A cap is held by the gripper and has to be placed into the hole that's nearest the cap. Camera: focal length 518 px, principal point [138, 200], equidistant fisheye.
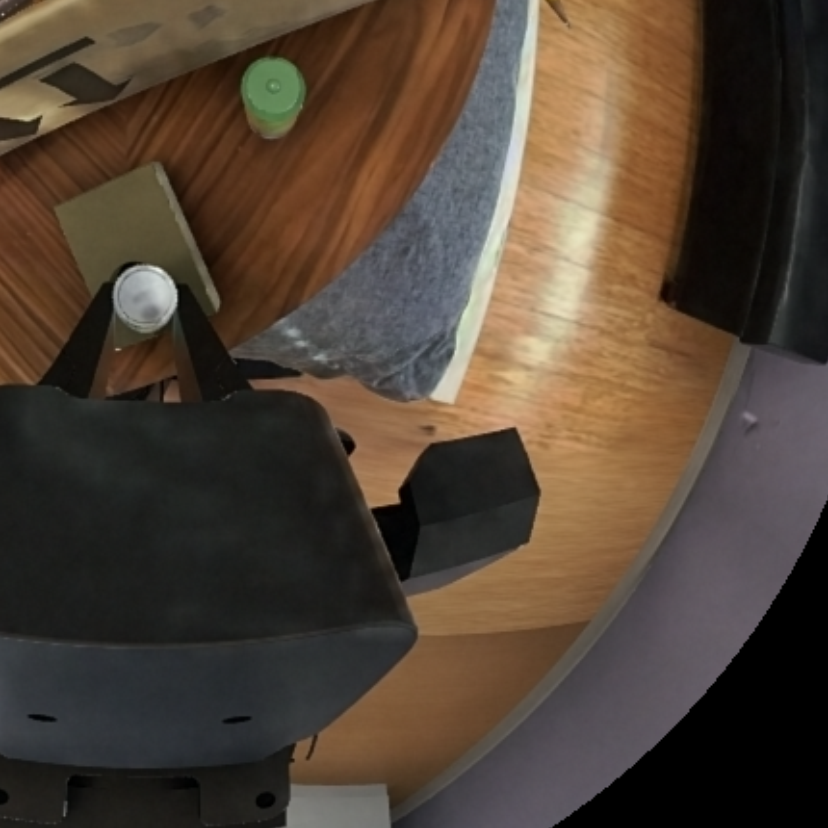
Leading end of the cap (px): [145, 305]
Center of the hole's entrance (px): [135, 290]
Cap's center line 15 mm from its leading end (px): [145, 299]
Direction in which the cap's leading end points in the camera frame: [0.00, 0.30, 0.95]
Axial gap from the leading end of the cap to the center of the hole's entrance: 13.9 mm
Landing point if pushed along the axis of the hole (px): [152, 295]
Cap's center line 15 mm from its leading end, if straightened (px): [135, 316]
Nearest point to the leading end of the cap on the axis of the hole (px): [126, 298]
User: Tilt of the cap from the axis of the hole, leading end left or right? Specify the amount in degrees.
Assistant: 12° left
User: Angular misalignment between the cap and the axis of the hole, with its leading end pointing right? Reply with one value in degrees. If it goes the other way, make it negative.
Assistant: -12
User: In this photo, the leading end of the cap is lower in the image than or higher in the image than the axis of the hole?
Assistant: Lower
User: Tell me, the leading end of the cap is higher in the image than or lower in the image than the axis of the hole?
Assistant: Lower
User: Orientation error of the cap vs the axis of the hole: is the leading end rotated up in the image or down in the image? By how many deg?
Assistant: 20° down
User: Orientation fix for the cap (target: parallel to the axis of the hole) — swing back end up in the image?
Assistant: No
